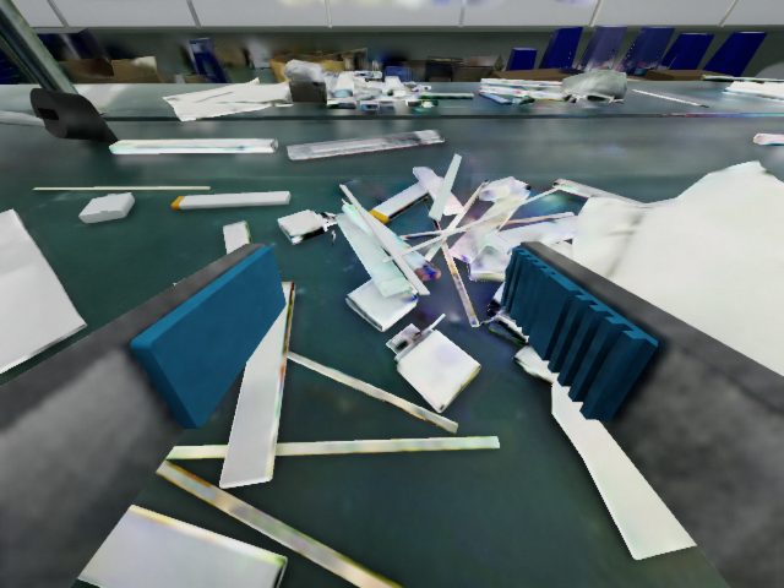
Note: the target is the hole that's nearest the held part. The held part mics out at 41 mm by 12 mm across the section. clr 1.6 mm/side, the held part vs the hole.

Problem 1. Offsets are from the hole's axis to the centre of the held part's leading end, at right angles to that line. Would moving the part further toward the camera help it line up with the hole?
No

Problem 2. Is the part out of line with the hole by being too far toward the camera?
Yes

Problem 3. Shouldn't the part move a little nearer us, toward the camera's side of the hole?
No

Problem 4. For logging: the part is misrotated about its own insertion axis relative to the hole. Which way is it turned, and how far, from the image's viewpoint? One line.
clockwise 8 degrees

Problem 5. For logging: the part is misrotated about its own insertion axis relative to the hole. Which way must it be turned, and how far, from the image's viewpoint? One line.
counterclockwise 8 degrees

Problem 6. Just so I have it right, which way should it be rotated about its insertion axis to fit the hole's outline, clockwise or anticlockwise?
Anticlockwise

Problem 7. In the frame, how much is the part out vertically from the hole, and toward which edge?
11 mm, toward the bottom edge

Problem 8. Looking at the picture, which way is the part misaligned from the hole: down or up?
Down
